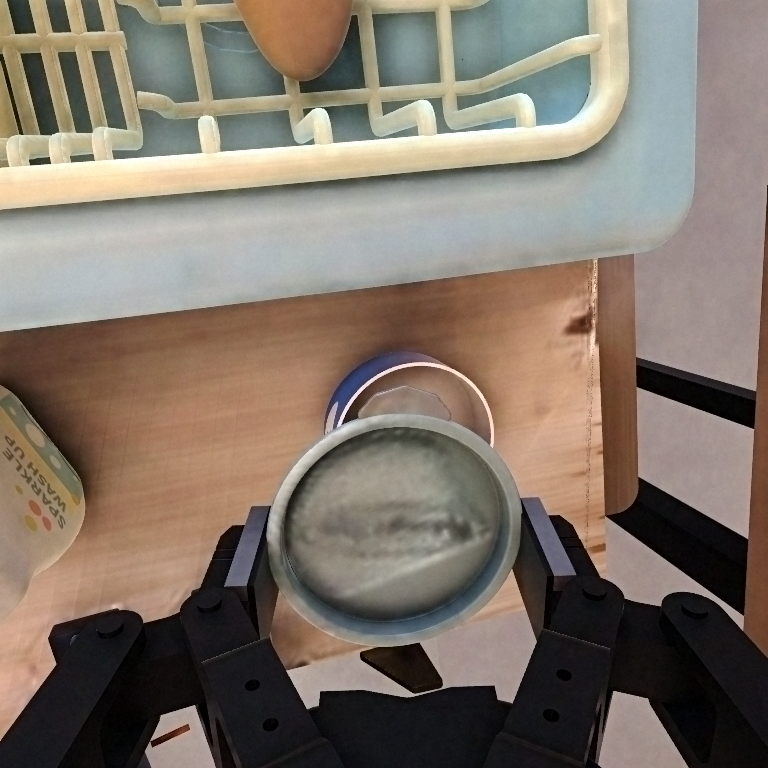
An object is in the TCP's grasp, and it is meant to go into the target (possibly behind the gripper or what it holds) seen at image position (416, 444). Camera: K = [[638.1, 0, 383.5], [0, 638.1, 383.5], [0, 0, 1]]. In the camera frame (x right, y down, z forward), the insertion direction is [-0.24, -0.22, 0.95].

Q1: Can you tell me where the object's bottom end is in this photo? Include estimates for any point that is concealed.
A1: [393, 521]

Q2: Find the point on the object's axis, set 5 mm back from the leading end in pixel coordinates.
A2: [395, 530]

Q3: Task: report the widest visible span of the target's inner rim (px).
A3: 160

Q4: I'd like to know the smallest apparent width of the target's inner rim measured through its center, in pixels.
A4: 145

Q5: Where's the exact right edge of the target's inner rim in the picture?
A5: [491, 438]

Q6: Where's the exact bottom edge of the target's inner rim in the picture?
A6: [415, 519]

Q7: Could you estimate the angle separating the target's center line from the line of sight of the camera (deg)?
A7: 25

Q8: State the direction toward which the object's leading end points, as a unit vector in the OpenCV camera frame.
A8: [-0.12, -0.28, 0.95]

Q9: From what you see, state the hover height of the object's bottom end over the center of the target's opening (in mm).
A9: 63.9

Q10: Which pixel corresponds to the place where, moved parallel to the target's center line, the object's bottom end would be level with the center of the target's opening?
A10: [347, 446]

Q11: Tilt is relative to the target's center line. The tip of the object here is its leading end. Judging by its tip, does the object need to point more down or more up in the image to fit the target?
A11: down

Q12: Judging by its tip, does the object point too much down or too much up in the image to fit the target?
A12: up

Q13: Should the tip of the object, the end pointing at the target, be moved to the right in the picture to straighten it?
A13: No

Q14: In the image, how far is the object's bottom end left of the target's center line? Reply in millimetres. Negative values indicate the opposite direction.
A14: +26.0

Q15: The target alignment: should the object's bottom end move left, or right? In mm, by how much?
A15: 26.0 mm right
